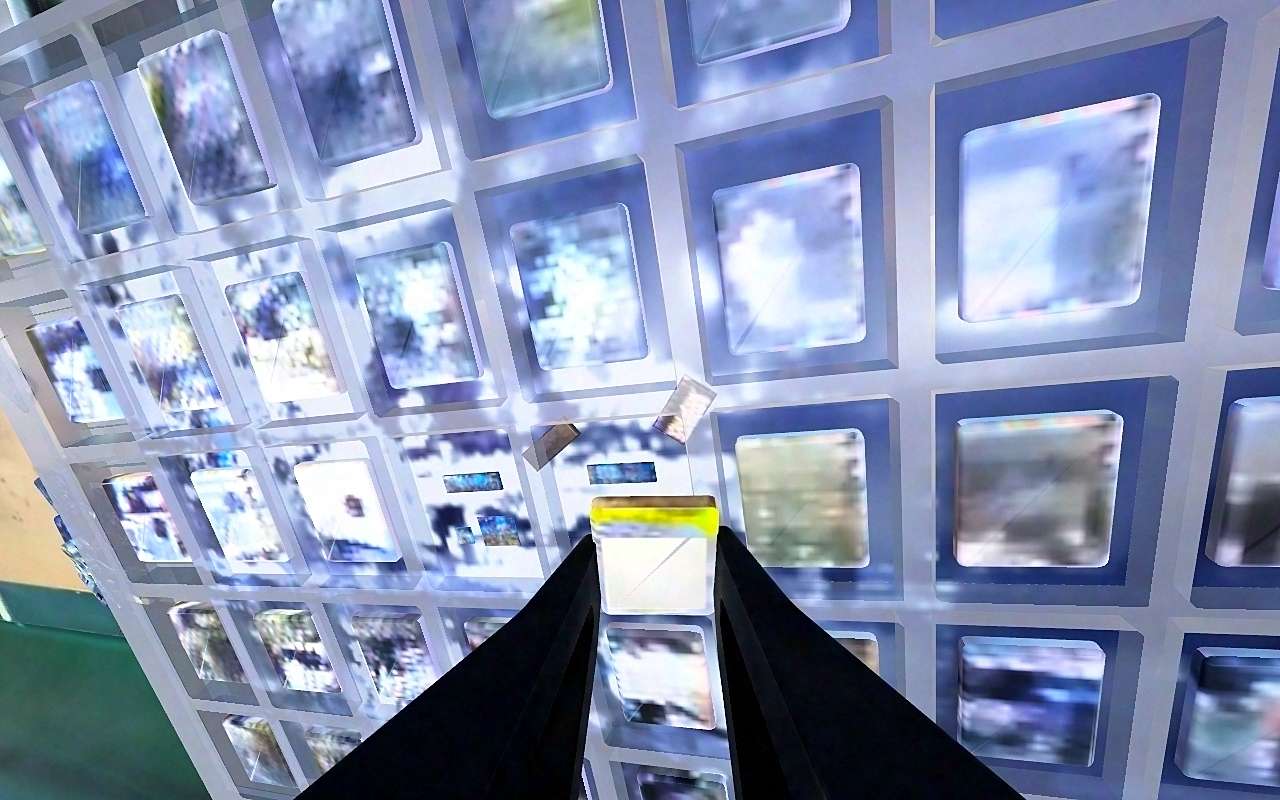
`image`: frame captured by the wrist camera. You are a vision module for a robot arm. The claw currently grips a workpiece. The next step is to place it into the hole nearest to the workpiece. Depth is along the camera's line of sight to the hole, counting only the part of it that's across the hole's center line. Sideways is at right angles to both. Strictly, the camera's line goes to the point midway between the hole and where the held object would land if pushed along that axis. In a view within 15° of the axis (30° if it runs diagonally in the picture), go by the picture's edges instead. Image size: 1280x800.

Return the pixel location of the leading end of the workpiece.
x=656, y=549

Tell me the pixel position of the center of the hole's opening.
x=619, y=512

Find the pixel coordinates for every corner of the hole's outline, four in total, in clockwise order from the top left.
x=529, y=426, x=681, y=414, x=708, y=597, x=568, y=593

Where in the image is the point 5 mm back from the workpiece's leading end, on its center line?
x=656, y=566

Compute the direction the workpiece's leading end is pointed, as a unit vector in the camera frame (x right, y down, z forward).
[0.04, -0.49, 0.87]

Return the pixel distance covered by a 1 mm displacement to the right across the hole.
4.2

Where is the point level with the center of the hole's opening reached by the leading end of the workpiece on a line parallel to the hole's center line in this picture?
x=661, y=535

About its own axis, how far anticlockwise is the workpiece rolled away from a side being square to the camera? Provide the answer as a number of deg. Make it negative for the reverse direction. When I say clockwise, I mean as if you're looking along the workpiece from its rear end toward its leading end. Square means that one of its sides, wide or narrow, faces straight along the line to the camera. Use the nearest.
3

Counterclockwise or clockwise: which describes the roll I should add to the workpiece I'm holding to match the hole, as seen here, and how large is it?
Counterclockwise, 8°.

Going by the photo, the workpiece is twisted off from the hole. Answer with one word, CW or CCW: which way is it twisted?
CW

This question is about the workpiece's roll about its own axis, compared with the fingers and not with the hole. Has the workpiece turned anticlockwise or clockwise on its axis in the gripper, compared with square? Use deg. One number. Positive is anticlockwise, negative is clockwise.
1

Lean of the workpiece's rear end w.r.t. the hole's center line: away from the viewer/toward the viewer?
away

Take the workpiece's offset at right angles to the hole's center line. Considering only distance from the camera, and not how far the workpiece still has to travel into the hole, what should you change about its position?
Move it closer to the camera
